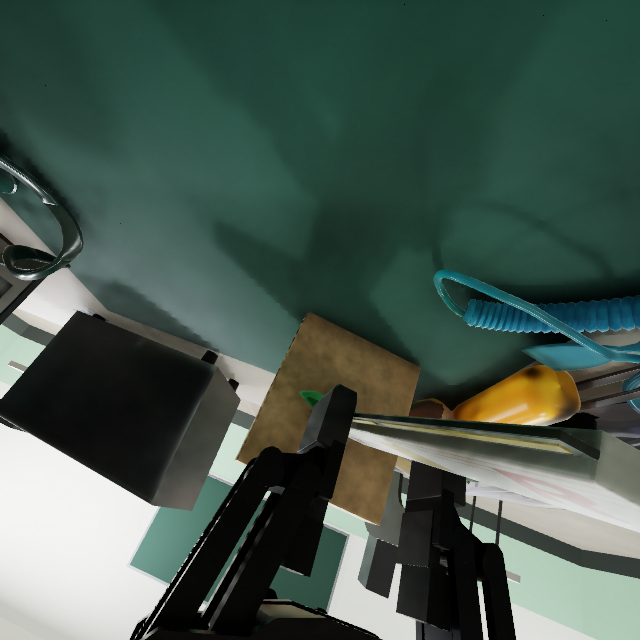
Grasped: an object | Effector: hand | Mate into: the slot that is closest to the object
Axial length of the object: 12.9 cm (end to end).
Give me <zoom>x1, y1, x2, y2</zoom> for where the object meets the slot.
<zoom>260, 270, 500, 510</zoom>
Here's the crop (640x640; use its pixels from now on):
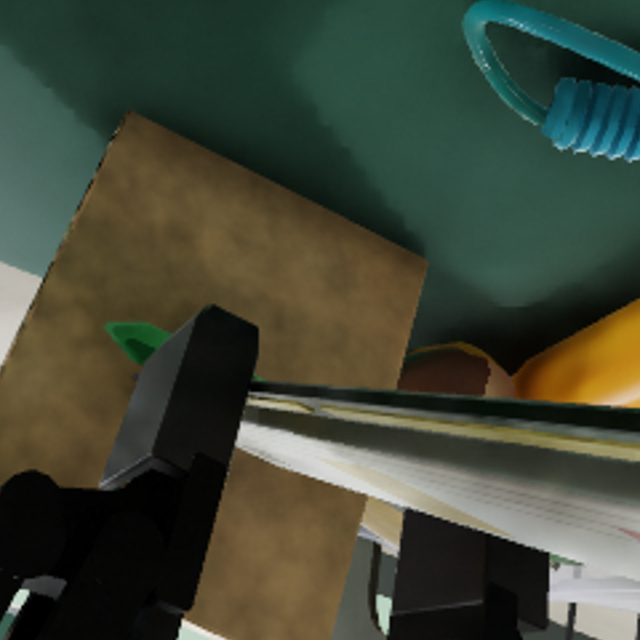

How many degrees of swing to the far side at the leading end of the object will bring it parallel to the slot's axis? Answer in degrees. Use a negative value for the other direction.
-6

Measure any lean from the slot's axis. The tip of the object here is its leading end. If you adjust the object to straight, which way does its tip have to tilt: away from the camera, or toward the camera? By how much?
Toward the camera, 6 degrees

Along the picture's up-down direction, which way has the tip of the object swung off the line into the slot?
Upward

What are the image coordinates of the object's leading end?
[209, 413]

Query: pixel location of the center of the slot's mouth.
[191, 366]

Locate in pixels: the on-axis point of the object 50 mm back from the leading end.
[325, 437]

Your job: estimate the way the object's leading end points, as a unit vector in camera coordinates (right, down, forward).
[-0.23, 0.23, 0.94]

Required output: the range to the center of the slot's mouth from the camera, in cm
17.0 cm

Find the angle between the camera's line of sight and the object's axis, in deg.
17 deg

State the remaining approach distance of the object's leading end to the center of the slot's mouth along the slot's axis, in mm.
2.5 mm

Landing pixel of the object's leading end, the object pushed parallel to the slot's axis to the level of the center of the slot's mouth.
[205, 415]

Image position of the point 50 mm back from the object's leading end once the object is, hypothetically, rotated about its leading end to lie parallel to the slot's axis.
[334, 364]
